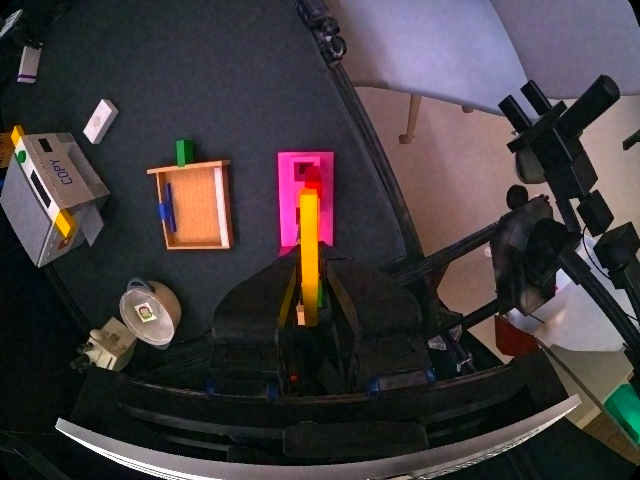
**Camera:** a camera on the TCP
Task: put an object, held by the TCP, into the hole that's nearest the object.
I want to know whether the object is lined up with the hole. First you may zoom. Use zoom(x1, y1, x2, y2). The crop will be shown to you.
zoom(270, 120, 370, 220)
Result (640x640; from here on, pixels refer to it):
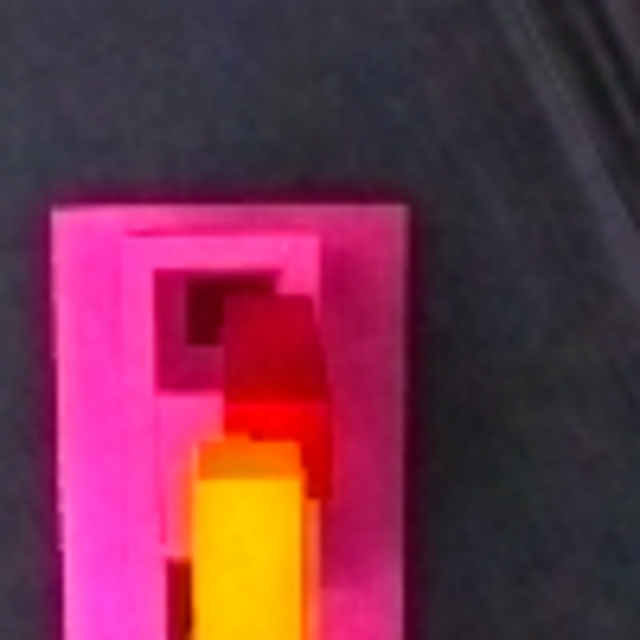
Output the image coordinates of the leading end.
(268, 338)
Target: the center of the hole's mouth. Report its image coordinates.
(219, 332)
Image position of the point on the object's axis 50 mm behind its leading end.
(275, 429)
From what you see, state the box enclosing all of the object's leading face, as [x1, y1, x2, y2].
[223, 295, 312, 380]
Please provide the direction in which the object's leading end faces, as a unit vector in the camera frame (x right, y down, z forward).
[-0.05, -0.49, 0.87]
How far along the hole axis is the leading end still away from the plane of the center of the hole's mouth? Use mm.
Hard to tell when looking along the axis: probably 0 to 30 mm. A look from the side would settle it.
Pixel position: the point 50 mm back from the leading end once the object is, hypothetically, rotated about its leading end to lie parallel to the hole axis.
(268, 366)
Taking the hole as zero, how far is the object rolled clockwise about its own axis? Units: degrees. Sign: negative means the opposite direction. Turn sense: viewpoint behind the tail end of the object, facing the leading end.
0.0
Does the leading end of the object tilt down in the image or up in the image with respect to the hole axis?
up
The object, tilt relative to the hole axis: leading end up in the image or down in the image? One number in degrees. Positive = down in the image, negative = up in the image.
-10.7
